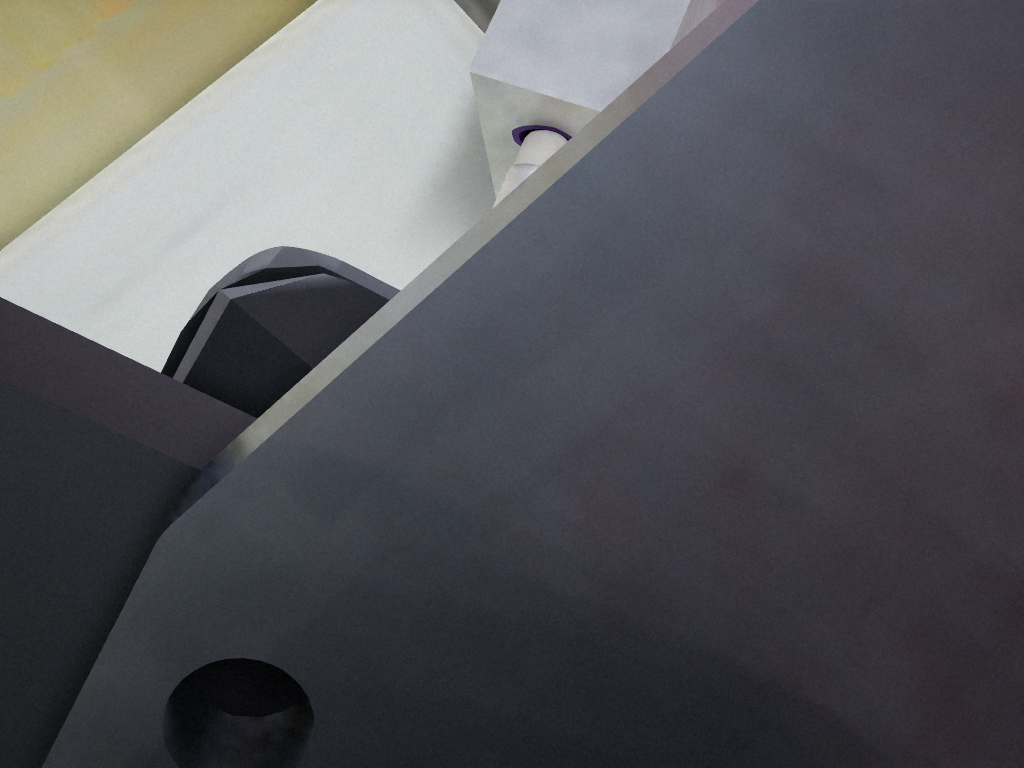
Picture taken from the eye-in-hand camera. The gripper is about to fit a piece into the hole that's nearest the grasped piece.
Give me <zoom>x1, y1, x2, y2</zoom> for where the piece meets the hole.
<zoom>510, 90, 650, 230</zoom>
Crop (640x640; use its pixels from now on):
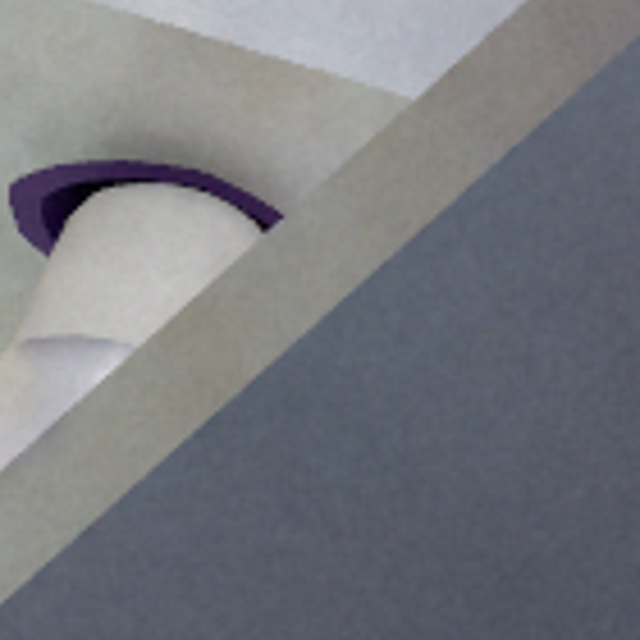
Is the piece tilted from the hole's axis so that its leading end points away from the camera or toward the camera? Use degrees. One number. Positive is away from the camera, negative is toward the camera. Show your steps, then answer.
If it were straight, the piece would be seen about 63° from end-on
It's seen about 61° from end-on
Its tail end leans 63 - 61 = 2° toward the camera, so its leading end points away from the camera
Final answer: 2
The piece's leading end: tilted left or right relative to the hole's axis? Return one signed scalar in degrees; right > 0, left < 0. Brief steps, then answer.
Leading end at [190, 236]
10 mm back along its center line: [64, 522]
If it were straight, that would be at [63, 526]
The difference has a component of 0.3 px left
At about 34.97 px/mm, that's 0.3 / 34.97 = 0.0 mm
Its tail end leans asin(0.0 / 10) = 0° that way
Final answer: 0
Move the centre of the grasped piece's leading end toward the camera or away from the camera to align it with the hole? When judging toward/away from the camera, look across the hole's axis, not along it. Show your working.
Leading end at [190, 236], hole at [181, 257]
Gap along the axis ≈ 0.6 mm
Pushed straight in, it lands at [197, 219]
Its miss has a component of 41.3 px toward the camera
Scale that way ≈ 15.82 px/mm
Offset = 41.3 / 15.82 = 2.6 mm
Final answer: Away
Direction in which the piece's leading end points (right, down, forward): [0.37, -0.88, 0.29]
